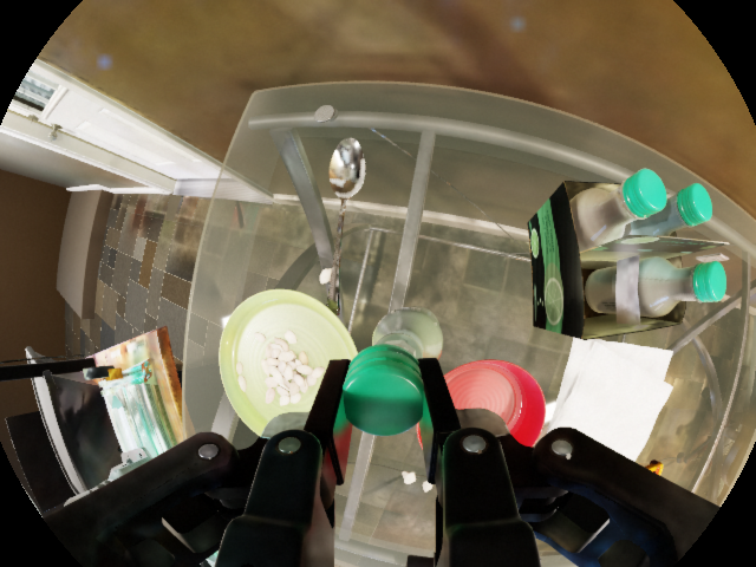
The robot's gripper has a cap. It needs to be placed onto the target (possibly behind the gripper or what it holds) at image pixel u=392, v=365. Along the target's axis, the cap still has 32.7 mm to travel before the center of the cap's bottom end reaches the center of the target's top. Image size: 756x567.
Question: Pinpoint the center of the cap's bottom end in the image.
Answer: (384,378)

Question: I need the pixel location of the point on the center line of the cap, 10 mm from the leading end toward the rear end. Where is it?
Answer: (384,394)

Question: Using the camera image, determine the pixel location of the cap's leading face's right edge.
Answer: (423,376)

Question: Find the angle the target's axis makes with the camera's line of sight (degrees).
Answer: 16°

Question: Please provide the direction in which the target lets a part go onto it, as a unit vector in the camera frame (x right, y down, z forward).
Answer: [0.20, 0.06, 0.98]

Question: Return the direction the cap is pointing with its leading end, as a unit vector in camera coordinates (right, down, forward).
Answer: [0.04, -0.18, 0.98]

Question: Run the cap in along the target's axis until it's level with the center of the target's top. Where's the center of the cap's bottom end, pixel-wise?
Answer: (397,358)

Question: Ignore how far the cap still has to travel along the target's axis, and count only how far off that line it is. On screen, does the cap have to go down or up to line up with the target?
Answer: Down

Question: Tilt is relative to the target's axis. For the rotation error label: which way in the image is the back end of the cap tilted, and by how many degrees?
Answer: Right, 9°

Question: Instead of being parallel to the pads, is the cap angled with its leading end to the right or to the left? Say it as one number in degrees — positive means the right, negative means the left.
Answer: 1

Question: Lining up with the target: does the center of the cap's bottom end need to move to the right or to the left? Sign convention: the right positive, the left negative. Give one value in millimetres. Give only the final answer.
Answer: -2.2

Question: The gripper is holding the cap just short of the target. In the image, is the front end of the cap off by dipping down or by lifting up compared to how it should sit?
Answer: up
